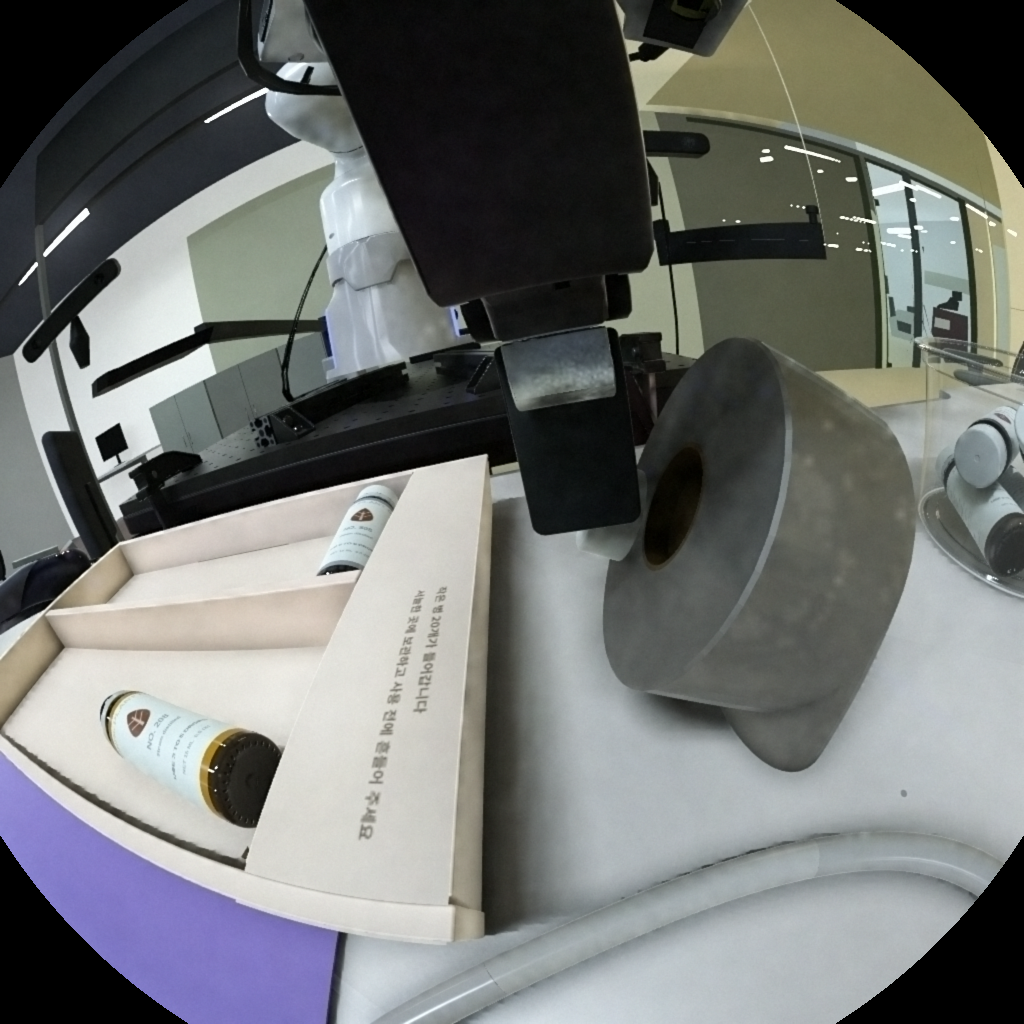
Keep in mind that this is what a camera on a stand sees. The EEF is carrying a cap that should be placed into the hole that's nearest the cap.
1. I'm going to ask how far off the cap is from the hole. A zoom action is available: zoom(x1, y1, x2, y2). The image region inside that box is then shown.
zoom(590, 410, 790, 610)
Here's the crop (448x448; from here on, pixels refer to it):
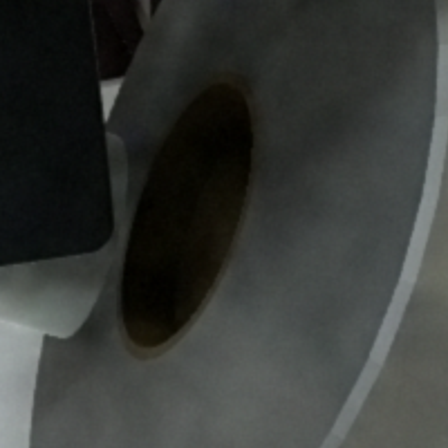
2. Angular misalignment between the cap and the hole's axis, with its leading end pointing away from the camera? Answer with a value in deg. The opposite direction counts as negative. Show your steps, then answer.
If it were straight, the cap would be seen about 74° from end-on
It's seen about 75° from end-on
Its rear end leans 75 - 74 = 1° away from the camera, so its leading end points toward the camera
Answer: -1
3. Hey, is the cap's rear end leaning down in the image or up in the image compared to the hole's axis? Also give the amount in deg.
3° down
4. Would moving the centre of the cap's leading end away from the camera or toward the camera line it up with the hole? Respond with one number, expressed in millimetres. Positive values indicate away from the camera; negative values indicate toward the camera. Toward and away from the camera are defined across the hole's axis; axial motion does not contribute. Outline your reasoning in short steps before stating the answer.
Leading end at (88, 236), hole at (181, 213)
Gap along the axis ≈ 3.0 mm
Pushed straight in, it lands at (113, 244)
Its miss has a component of 54.0 px away from the camera
Scale that way ≈ 3.39 px/mm
Offset = 54.0 / 3.39 = 15.9 mm
Answer: -15.9
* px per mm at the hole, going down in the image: 11.3
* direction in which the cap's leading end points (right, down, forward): [0.97, 0.25, -0.01]
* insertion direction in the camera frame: [0.95, 0.30, 0.01]
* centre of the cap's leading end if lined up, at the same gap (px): (151, 203)
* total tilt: 3°
